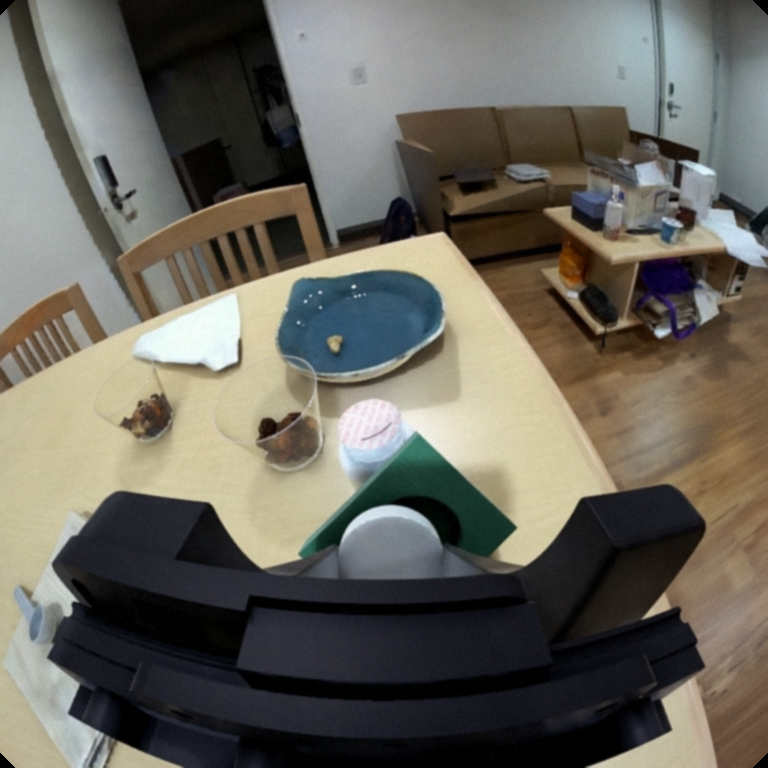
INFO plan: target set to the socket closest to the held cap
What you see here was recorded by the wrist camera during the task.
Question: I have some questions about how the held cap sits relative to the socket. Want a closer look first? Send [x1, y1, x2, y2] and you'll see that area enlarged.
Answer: [240, 400, 510, 670]
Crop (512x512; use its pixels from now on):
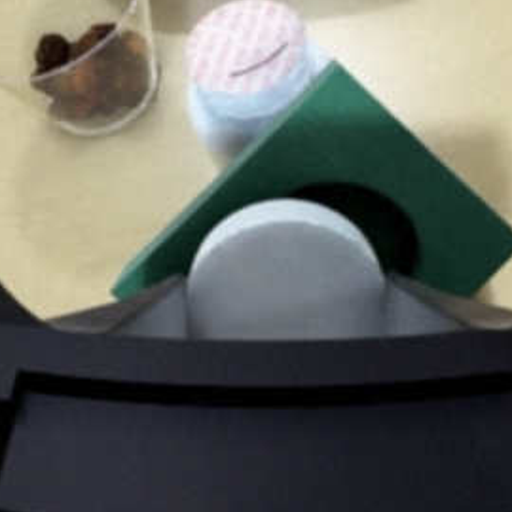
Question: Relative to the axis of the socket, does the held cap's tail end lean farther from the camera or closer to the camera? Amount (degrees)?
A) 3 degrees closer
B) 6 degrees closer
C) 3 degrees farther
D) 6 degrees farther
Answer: A
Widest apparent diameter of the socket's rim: 186 px
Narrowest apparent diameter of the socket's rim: 165 px
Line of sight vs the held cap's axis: 21 degrees
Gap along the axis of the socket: 11.3 mm
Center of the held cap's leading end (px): (285, 289)
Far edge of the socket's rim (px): (336, 348)
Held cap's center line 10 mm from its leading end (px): (286, 304)
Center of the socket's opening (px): (331, 269)
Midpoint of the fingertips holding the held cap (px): (281, 290)
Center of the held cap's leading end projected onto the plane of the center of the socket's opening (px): (285, 271)
